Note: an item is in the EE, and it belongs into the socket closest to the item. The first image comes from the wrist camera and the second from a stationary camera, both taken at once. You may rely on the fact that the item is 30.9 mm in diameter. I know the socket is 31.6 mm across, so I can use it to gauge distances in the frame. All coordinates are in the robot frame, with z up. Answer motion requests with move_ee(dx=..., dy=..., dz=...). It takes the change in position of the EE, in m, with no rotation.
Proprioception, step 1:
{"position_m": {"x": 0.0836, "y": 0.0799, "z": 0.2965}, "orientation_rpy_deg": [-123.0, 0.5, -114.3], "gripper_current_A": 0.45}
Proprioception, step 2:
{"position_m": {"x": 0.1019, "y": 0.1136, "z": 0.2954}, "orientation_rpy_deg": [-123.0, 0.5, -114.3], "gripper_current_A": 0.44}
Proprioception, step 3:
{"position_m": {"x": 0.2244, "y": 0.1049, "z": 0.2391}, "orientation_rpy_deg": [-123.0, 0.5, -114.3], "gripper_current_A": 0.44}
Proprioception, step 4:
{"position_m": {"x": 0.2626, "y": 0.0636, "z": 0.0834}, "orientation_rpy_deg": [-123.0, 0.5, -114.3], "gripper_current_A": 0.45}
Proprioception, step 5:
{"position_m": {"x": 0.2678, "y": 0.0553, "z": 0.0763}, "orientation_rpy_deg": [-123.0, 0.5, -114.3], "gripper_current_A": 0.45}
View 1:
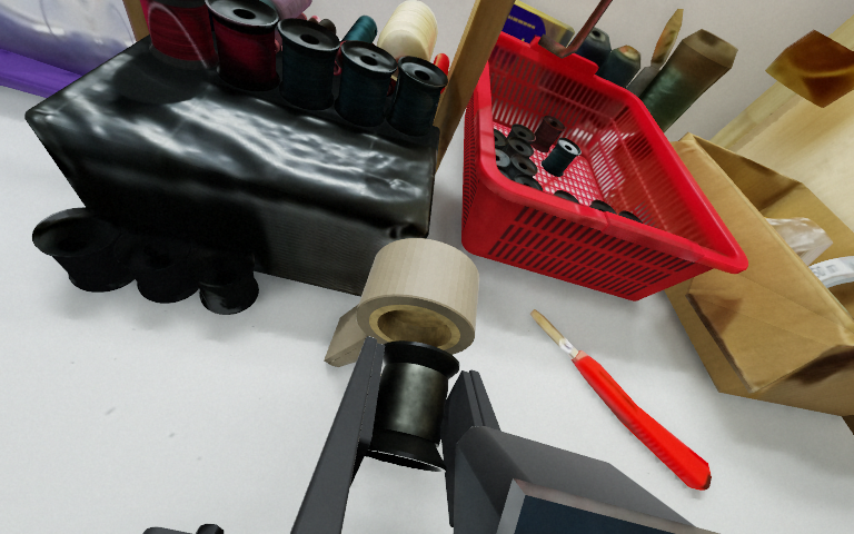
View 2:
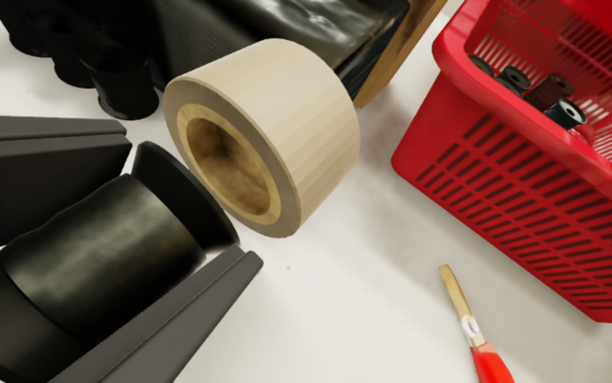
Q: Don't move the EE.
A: move_ee(dx=0.0000, dy=0.0000, dz=0.0000)

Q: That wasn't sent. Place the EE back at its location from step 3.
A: move_ee(dx=-0.0434, dy=0.0496, dz=0.1628)

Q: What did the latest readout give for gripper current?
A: 0.45 A
